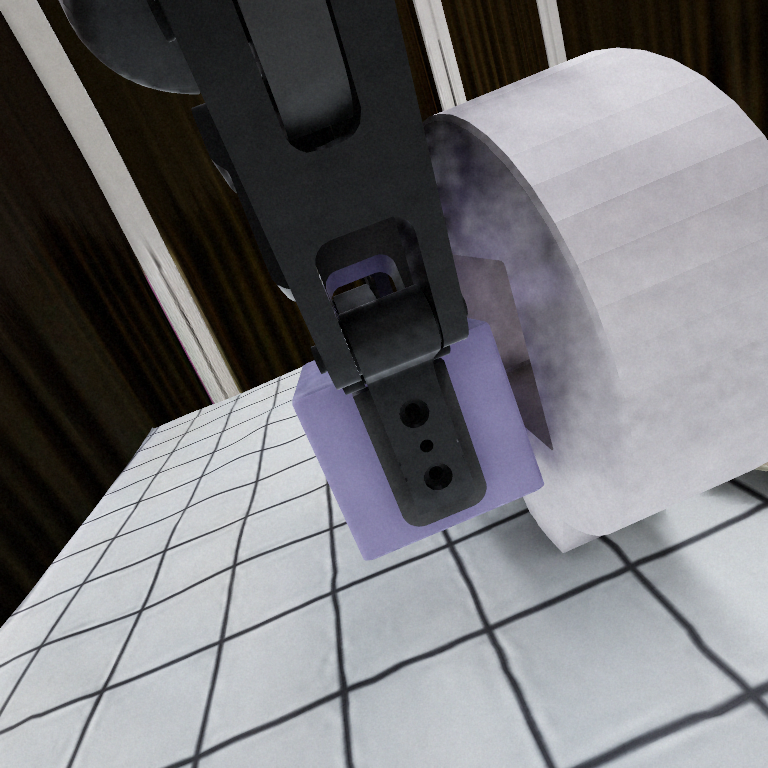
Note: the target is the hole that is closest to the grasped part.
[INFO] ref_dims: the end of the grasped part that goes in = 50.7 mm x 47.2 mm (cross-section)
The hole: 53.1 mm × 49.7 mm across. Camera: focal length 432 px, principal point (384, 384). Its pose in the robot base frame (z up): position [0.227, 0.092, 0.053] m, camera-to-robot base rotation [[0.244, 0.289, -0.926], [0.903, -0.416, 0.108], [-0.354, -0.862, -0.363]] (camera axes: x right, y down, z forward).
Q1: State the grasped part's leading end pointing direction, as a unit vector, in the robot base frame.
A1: [0.08, 1.00, 0.00]
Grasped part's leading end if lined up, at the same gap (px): (473, 345)
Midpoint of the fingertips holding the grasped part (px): (419, 452)
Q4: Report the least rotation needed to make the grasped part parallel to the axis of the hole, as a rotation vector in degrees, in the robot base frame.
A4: [0, 0, 0]
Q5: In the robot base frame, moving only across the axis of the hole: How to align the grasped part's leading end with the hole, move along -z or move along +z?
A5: +z
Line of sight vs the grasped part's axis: 76.2°
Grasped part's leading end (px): (484, 386)
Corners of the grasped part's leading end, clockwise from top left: (437, 309), (491, 320), (547, 488), (480, 427)
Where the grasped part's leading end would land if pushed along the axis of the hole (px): (497, 380)
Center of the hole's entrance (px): (486, 339)
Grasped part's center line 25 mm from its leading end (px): (408, 418)
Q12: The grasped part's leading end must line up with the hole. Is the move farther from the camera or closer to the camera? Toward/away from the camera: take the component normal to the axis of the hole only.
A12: Closer
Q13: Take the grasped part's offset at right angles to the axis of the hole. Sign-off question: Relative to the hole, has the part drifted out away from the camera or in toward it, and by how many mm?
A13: Out away from the camera, 7 mm
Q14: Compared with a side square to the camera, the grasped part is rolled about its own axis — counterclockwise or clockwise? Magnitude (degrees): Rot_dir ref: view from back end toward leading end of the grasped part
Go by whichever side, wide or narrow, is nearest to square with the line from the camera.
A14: 20.0° clockwise
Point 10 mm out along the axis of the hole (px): (454, 353)
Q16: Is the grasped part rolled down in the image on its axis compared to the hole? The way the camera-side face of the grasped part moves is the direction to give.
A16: No
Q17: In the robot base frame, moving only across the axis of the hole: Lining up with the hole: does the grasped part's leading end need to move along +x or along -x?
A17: +x
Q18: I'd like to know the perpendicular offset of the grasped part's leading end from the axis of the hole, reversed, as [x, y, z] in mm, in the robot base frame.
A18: [1.4, -0.1, 14.2]
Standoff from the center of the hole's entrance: 4 mm
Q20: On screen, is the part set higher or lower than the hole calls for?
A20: lower
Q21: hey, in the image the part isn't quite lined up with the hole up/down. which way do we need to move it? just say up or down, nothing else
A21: up
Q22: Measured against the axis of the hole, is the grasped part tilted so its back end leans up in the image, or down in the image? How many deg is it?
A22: 0.0°
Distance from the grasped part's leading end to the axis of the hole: 14 mm
